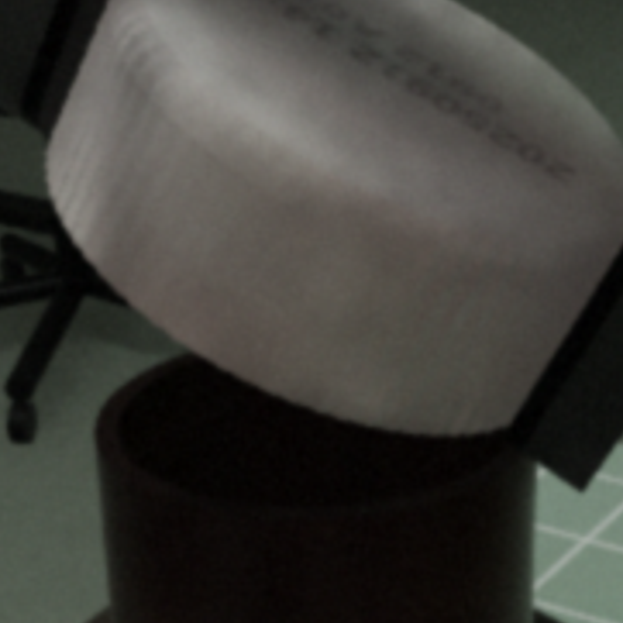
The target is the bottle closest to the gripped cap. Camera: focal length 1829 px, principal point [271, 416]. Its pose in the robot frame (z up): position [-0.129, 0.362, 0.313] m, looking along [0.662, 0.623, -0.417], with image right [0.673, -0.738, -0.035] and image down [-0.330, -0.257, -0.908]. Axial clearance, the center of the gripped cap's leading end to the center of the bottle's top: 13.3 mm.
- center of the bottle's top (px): [315, 414]
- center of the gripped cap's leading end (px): [307, 254]
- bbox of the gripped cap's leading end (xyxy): [44, 98, 554, 439]
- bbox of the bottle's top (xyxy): [95, 331, 535, 518]
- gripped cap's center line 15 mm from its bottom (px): [393, 84]
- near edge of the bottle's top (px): [319, 519]
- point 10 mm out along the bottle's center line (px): [312, 294]
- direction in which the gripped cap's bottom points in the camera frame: [-0.39, 0.75, 0.53]
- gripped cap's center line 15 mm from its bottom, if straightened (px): [302, 55]
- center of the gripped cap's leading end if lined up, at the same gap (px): [311, 253]
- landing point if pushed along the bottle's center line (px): [312, 416]
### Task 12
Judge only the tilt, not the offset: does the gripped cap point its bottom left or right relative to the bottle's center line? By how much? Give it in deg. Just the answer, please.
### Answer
left, 25 degrees
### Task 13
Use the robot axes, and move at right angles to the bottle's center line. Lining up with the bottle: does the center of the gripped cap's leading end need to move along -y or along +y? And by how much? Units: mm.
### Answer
-y, 0.1 mm
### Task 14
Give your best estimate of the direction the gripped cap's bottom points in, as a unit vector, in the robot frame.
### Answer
[-0.16, 0.43, -0.89]
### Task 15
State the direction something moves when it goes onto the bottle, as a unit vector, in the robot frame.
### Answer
[0.00, 0.00, -1.00]
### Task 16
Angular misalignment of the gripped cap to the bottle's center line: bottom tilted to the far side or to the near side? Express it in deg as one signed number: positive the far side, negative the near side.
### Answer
10
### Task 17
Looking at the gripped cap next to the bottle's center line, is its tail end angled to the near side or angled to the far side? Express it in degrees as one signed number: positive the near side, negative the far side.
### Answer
10
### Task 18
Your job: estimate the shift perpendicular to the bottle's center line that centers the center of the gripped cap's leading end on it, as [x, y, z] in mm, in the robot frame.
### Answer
[0.4, -0.1, 0.0]
